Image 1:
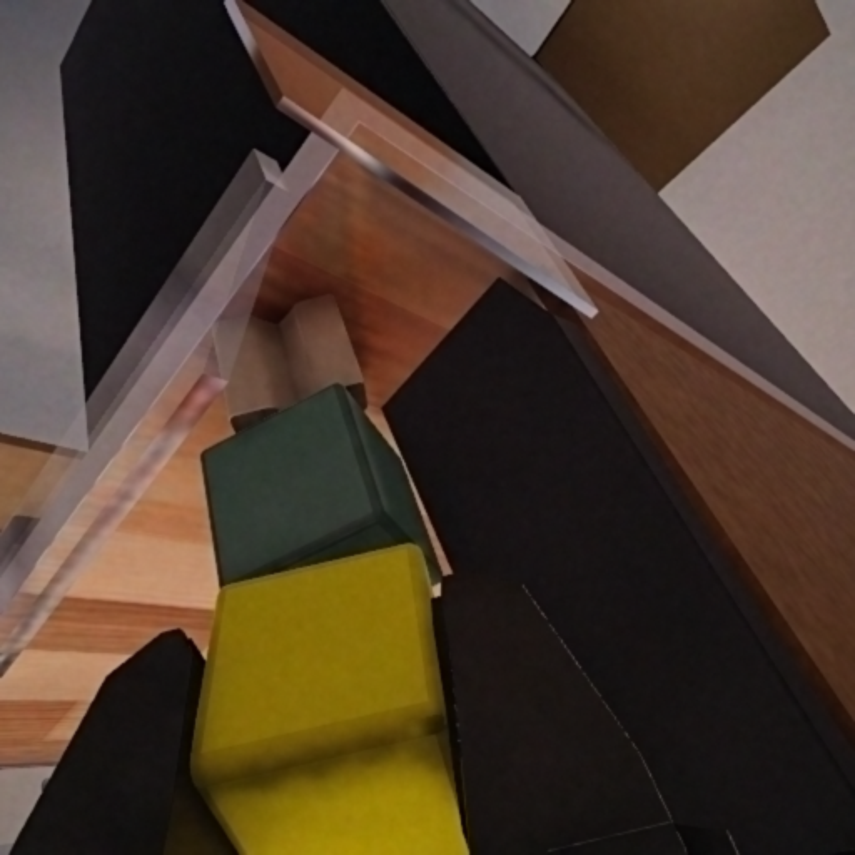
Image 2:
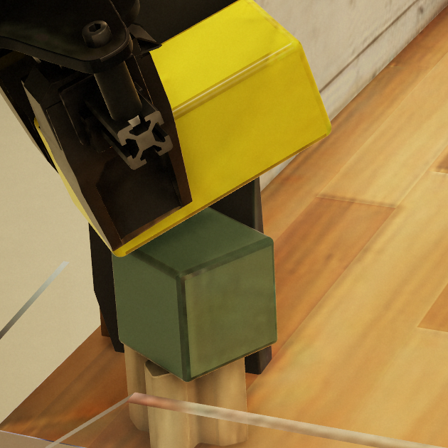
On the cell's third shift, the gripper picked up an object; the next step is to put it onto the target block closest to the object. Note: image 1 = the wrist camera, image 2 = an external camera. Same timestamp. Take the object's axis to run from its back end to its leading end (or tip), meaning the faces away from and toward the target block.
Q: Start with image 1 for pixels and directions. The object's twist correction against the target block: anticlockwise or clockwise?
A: The twist correction is anticlockwise.
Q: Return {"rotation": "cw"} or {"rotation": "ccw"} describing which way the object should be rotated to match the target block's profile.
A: {"rotation": "ccw"}
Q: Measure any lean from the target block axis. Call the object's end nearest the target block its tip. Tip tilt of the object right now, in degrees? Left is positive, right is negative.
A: -9°
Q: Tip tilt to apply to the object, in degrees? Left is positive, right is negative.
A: +9°
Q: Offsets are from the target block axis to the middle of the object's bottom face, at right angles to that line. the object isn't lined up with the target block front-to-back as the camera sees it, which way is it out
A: back, away from the camera
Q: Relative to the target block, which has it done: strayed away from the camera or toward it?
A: away
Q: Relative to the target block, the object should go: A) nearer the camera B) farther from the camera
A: A
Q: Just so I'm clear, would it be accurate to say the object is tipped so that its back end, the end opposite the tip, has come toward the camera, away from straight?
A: Yes
